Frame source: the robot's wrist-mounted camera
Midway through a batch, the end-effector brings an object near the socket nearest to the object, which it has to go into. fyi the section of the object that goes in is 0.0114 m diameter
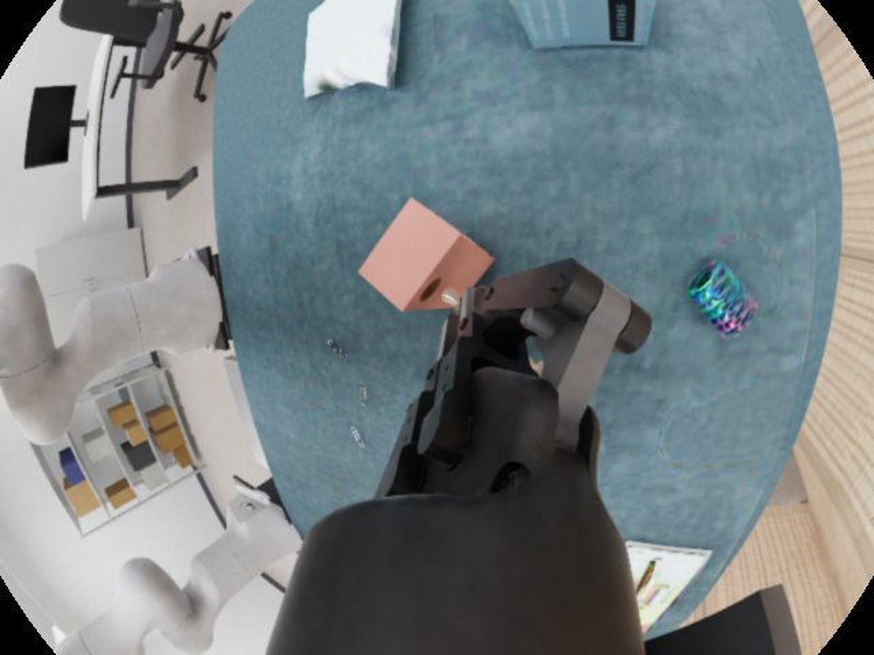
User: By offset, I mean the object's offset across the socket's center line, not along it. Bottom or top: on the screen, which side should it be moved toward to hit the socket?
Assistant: bottom
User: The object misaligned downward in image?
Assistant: No
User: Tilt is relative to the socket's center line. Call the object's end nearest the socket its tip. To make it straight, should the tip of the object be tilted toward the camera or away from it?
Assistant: The tip should be tilted 7° toward the camera.
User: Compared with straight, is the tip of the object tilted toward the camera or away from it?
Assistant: The tip is tilted 7° away from the camera.
